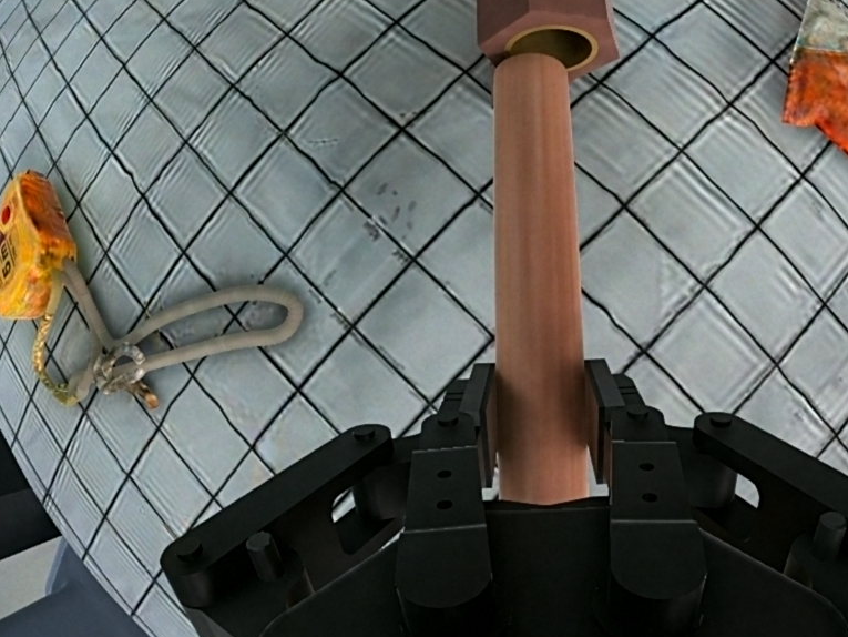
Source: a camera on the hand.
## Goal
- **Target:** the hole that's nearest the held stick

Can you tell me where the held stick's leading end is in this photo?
(530,73)

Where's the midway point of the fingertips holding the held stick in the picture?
(541,399)

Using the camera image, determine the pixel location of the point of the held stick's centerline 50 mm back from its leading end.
(534,195)

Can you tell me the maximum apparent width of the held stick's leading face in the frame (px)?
73 px

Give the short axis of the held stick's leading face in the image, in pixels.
43 px

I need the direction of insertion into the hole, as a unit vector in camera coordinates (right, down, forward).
[-0.05, -1.00, -0.02]

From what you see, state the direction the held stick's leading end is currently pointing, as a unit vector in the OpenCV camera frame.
[-0.03, -0.99, 0.12]

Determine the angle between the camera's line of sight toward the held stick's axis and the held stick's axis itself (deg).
51°

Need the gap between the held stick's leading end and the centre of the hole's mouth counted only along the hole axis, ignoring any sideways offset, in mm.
5.0 mm

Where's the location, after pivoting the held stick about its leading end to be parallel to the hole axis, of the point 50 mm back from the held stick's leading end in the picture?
(538,203)

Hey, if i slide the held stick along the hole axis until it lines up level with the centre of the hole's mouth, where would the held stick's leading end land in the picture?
(529,62)

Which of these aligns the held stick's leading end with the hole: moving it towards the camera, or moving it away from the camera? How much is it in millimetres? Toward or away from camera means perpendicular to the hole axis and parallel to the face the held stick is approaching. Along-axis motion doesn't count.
towards, 7.1 mm

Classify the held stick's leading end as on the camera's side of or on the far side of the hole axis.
far side

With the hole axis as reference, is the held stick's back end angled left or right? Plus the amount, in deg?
left, 1°

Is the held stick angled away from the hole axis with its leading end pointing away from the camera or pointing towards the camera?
away
